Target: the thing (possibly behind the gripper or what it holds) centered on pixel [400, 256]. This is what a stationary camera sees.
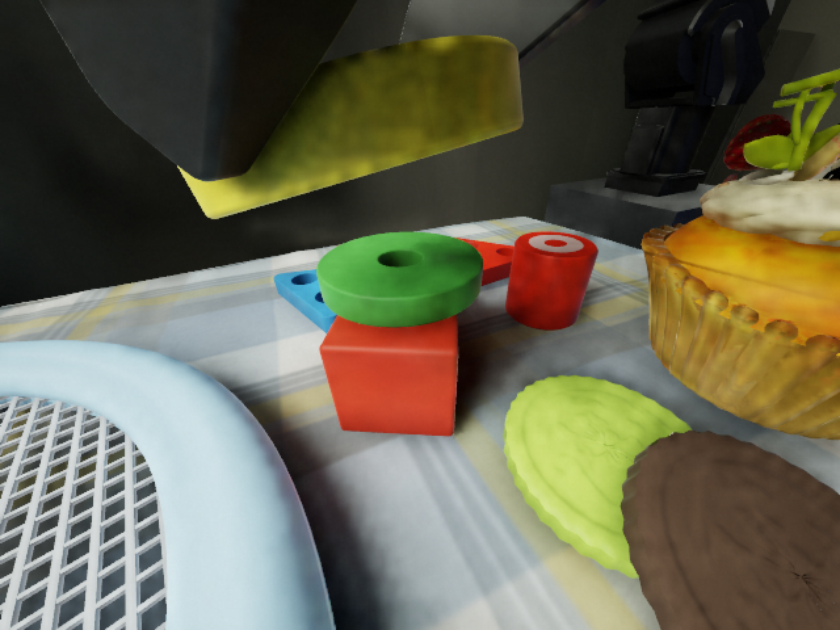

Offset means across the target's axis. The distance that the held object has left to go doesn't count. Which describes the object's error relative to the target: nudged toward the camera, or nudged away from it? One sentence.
It's nudged toward the camera.
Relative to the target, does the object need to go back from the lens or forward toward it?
Back from the lens, 26.4 mm.
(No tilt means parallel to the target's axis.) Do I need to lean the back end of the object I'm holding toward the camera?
Yes.
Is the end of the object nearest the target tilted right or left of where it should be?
right
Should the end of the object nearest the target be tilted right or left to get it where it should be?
left
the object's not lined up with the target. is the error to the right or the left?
to the left
